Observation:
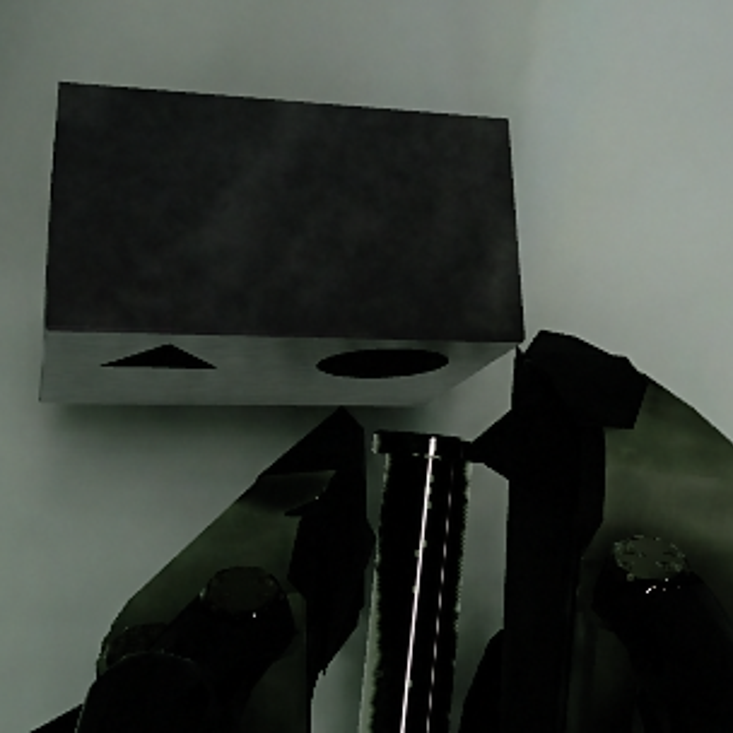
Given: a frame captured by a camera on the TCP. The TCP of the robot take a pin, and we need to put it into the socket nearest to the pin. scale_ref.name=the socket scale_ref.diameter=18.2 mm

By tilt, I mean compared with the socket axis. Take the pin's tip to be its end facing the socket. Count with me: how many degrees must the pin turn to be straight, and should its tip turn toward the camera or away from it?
8 degrees, away from the camera.
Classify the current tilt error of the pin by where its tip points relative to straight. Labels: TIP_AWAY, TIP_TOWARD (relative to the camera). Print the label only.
TIP_TOWARD
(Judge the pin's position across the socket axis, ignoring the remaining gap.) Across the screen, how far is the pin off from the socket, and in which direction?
6.3 mm to the right
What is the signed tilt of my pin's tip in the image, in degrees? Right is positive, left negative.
8°
